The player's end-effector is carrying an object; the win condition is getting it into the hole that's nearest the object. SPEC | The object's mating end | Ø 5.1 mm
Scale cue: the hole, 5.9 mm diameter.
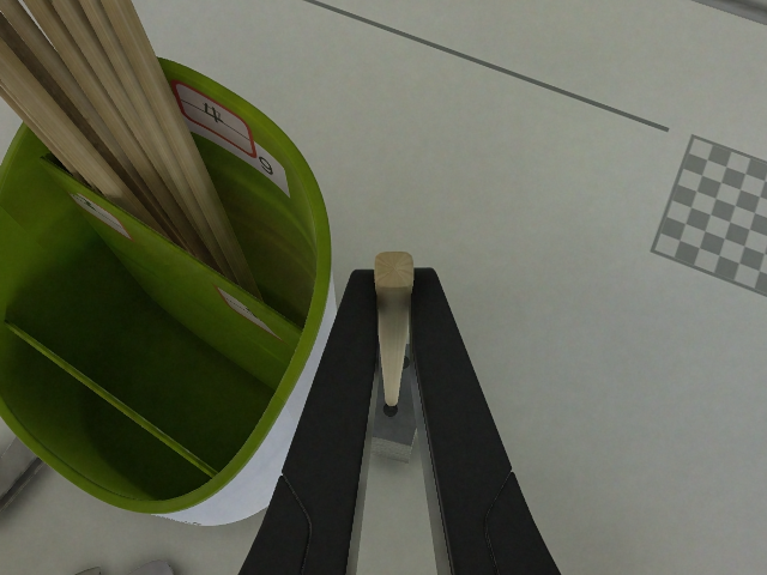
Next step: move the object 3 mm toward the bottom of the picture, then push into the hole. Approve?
Not yet. Tilt the object's top 7° toward the top of the picture, pivoting on its bottom. Then make that move, and push it straight in.
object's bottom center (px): (391, 399)
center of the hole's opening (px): (390, 409)
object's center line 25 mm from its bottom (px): (391, 393)
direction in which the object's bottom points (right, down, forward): [0.01, 0.24, 0.97]
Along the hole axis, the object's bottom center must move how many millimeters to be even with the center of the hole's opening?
Can't tell exactly when looking along the axis: about 0 to 27 mm. A side view would help.
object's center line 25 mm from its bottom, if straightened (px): (392, 384)
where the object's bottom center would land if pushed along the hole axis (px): (391, 402)
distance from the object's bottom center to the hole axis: 3 mm
